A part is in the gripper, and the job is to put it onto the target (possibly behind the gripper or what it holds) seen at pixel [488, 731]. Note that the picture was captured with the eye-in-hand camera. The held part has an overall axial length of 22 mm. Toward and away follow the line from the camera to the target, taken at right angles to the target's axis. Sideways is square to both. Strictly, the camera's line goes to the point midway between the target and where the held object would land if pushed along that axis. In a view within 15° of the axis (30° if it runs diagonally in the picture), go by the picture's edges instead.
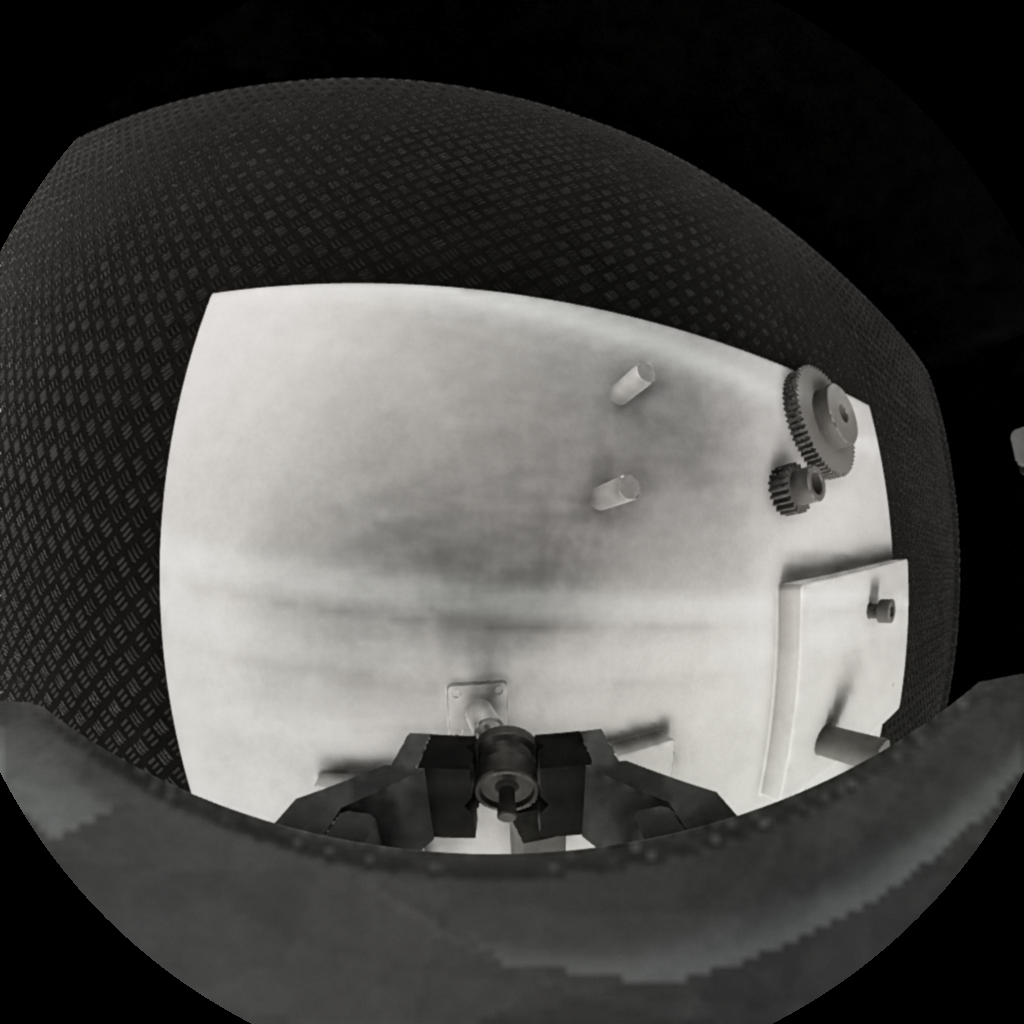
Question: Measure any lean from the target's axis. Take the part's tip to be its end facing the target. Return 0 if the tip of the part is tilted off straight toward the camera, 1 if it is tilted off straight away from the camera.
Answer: 0

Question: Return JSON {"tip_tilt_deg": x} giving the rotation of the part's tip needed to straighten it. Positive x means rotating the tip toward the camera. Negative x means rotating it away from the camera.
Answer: {"tip_tilt_deg": -8}

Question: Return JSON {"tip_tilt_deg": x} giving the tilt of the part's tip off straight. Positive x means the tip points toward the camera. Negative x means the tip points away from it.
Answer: {"tip_tilt_deg": 8}

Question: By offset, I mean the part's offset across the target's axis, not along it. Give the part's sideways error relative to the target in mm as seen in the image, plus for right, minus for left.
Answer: +1.7 mm

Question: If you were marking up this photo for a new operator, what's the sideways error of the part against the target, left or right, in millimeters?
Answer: Right, 1.7 mm

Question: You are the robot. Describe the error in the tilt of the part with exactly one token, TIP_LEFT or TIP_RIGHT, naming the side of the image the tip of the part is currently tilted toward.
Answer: TIP_RIGHT

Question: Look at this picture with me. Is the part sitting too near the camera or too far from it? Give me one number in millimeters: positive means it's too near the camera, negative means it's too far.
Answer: -0.9 mm
